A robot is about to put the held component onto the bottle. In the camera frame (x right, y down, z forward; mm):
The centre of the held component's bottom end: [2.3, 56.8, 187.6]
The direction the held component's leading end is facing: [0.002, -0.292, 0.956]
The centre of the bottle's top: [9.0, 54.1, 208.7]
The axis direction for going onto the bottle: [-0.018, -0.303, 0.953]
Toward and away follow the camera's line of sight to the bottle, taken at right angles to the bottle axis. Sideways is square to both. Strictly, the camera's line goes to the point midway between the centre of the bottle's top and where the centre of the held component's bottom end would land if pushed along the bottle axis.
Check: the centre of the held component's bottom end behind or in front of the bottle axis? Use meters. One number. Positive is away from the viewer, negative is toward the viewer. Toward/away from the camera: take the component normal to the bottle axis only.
-0.0043
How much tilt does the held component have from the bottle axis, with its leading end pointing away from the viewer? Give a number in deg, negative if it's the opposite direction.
1
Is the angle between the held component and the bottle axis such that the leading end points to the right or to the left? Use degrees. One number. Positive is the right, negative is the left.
1
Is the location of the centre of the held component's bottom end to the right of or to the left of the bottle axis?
Left
